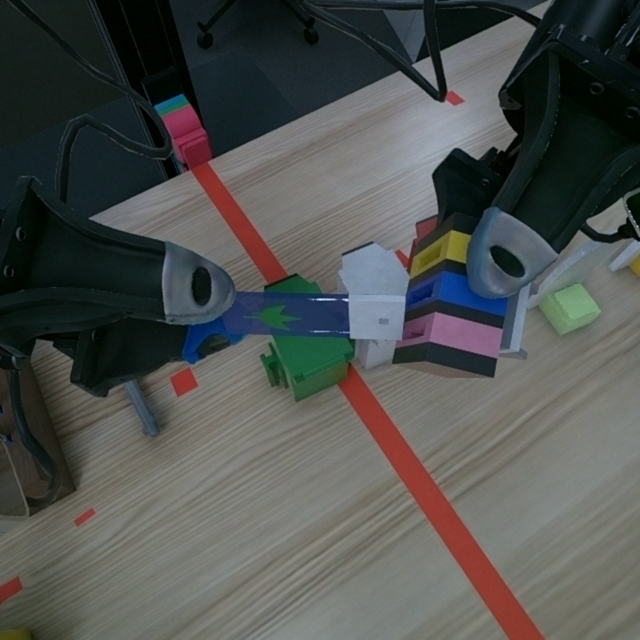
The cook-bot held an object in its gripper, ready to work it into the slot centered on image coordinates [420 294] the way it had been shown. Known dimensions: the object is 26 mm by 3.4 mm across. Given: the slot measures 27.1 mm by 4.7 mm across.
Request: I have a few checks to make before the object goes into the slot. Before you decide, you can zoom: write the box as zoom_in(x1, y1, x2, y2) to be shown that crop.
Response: zoom_in(140, 170, 470, 500)
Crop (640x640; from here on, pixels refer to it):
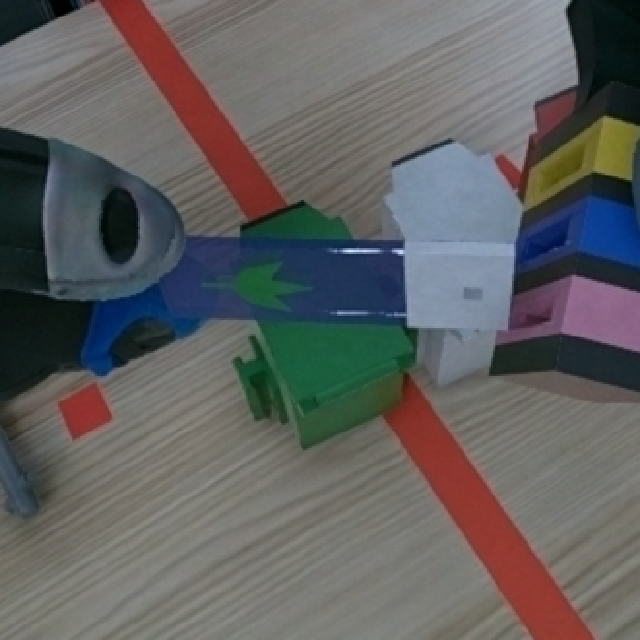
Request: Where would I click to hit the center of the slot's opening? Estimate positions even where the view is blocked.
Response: (544, 241)
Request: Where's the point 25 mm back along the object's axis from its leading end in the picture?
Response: (392, 284)
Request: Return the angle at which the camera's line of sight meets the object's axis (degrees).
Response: 87.5
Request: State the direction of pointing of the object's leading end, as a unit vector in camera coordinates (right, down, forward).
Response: [0.99, 0.03, -0.12]
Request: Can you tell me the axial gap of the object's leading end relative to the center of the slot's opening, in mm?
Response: 5
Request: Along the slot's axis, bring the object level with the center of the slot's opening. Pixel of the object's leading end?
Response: (537, 294)
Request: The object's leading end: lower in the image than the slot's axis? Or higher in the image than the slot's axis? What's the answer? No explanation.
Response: lower
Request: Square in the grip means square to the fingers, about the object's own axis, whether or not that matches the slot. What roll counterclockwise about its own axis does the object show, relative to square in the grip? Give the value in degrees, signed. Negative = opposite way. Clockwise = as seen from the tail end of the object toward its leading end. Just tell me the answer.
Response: 14.3
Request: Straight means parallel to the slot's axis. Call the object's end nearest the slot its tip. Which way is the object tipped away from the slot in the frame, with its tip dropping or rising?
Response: rising
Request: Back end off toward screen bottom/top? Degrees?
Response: Toward screen bottom, 13.0°
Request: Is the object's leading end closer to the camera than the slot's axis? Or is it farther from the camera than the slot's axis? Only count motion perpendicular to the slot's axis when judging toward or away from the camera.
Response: closer
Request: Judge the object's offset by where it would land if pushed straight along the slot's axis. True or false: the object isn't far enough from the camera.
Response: True
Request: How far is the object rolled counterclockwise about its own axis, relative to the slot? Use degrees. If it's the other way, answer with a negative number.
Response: 28.8
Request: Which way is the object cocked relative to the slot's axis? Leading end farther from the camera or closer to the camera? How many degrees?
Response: 13.1° closer
